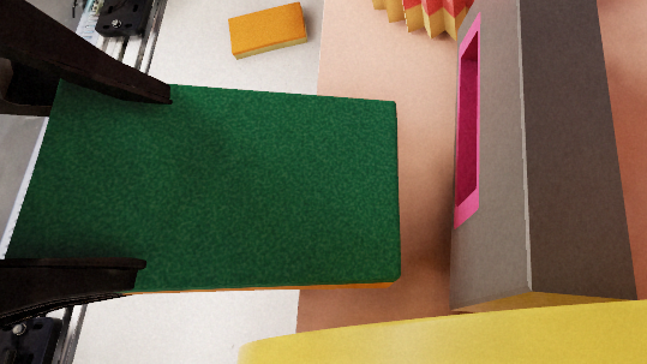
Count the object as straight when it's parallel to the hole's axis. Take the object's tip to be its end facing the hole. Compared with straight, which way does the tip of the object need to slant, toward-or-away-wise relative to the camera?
Toward the camera

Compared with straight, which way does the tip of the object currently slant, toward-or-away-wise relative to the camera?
Away from the camera

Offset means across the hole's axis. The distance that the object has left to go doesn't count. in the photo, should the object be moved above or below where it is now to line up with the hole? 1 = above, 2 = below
1

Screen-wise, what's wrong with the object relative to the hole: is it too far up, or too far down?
It's too far down on the screen.

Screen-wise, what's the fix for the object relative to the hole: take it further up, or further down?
Take it further up on the screen.

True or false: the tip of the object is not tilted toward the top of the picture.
False

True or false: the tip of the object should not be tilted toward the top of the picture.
True

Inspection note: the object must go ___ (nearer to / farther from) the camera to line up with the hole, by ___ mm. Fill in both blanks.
Nearer to, 3.8 mm

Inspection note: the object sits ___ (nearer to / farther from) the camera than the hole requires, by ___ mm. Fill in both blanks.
Farther from, 3.8 mm
